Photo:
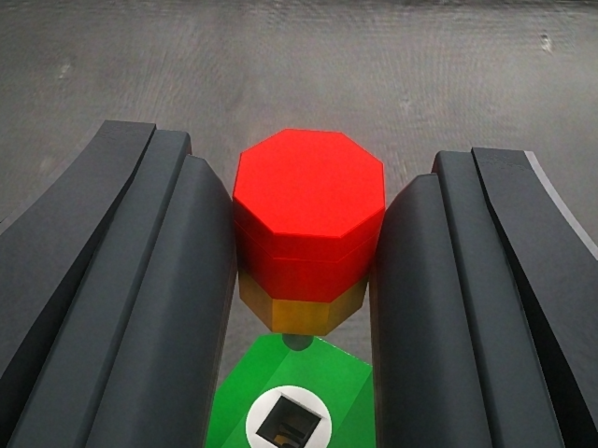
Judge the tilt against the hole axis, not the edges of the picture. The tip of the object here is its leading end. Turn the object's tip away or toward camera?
toward
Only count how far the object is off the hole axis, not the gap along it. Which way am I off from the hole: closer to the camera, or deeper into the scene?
Deeper into the scene.
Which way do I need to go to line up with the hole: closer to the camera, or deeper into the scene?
Closer to the camera.
